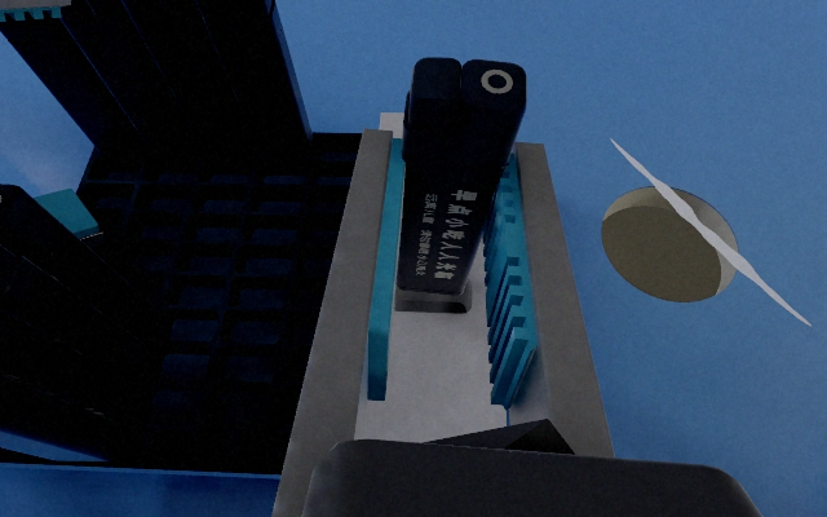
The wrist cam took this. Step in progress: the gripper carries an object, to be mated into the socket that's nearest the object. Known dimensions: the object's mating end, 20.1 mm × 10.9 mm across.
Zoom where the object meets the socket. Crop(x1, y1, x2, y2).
crop(310, 110, 620, 420)
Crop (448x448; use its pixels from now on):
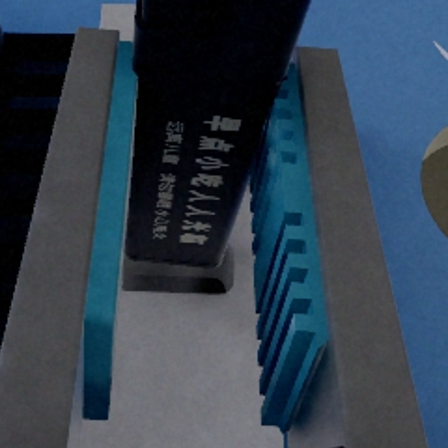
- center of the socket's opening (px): [173, 257]
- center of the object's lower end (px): [173, 241]
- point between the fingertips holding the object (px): [198, 105]
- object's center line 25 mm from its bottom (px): [184, 181]
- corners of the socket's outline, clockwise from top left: [116, 222], [234, 226], [234, 295], [111, 290]
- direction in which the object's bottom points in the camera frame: [-0.05, 0.44, 0.89]
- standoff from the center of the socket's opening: 3.4 mm
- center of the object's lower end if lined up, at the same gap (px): [173, 250]
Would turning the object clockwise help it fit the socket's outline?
No.
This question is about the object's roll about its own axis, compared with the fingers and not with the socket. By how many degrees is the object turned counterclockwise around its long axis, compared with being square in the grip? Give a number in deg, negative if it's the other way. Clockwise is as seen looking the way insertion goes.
-1
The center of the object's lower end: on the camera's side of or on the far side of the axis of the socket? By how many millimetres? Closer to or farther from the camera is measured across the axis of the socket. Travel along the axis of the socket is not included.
2.1 mm to the far side
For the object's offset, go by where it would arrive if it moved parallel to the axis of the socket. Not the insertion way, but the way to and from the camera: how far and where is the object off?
2.1 mm too far from the camera
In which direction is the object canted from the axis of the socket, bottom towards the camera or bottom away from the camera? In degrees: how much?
1° away
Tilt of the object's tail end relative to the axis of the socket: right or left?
right
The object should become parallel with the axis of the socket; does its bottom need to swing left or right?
right
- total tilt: 5°
